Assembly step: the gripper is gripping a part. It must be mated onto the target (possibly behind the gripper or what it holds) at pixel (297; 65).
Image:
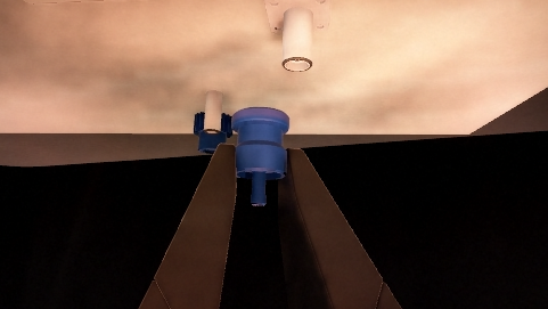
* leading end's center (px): (260, 117)
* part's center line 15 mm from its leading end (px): (259, 176)
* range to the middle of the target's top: 10.1 cm
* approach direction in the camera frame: [0.04, -0.98, 0.21]
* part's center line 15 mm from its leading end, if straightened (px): (258, 176)
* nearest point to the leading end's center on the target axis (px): (296, 124)
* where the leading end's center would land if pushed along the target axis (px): (263, 55)
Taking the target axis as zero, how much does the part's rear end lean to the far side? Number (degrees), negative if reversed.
-3
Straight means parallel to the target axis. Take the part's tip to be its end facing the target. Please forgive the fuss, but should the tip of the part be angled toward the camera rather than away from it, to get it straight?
Yes
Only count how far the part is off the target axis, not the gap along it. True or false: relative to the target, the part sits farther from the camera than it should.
False
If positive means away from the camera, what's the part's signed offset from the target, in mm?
-5.6 mm
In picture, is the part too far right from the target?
No
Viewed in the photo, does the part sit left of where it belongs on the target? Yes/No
Yes
